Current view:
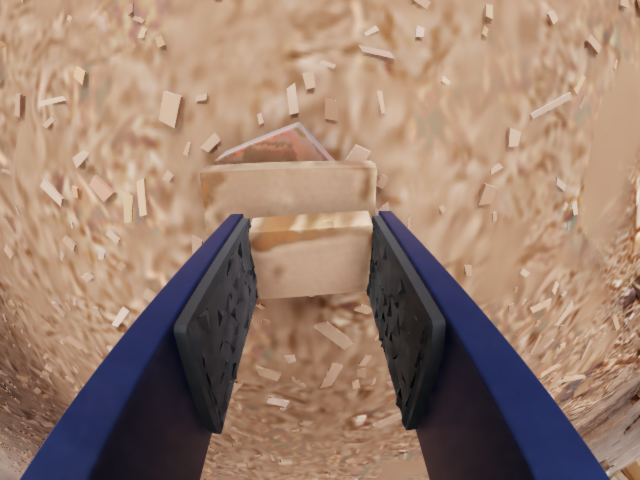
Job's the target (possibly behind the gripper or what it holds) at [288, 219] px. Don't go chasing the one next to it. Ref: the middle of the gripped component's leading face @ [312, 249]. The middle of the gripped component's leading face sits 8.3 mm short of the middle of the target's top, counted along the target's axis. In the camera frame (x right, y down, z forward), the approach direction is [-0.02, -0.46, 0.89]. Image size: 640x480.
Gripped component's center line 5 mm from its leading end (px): [312, 259]
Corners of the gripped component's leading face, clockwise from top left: [250, 217], [368, 210], [366, 276], [263, 283]
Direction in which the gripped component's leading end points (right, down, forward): [-0.02, -0.53, 0.85]
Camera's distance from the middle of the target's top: 10.1 cm
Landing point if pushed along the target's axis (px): [312, 236]
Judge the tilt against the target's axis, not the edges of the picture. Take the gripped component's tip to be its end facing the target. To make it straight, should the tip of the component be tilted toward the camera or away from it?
The tip should be tilted 5° away from the camera.
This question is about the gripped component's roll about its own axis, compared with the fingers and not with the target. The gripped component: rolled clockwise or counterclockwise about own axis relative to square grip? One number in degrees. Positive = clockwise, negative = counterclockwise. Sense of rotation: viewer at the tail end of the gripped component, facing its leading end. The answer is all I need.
-3
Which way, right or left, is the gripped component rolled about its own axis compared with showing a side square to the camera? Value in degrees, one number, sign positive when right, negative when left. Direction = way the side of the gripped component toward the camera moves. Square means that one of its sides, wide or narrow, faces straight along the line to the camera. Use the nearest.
-4
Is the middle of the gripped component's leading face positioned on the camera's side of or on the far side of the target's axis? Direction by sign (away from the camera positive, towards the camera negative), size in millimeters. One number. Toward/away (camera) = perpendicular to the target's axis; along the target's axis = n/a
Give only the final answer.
5
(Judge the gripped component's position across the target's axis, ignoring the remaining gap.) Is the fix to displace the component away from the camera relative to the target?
No
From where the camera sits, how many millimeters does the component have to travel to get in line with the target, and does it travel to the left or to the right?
8 mm, to the left
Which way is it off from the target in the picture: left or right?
Right
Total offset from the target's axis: 9 mm
